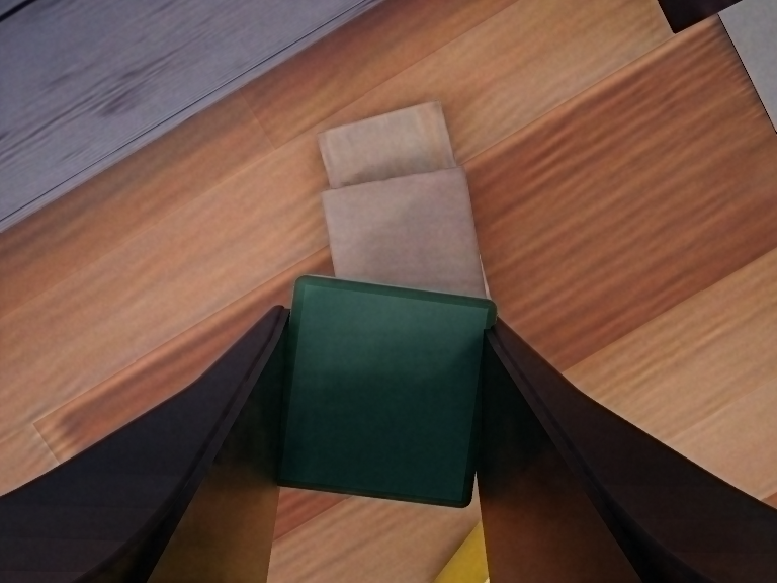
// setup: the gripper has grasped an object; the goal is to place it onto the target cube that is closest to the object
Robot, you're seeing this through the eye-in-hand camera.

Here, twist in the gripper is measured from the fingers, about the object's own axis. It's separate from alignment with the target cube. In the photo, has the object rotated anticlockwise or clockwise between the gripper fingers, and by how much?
It has rotated 6° clockwise between the fingers.
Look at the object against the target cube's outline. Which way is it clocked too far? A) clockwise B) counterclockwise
A
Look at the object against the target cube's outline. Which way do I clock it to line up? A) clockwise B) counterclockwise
B
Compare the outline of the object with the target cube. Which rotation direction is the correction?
Counterclockwise
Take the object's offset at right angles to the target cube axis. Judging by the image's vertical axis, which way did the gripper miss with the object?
Down
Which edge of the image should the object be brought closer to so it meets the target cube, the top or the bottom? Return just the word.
top
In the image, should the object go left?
No
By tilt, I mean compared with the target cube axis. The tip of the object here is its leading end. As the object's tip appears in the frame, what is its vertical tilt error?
Tip tilted down
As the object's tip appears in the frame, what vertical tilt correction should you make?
Tip tilted up
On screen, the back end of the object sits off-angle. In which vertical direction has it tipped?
Up
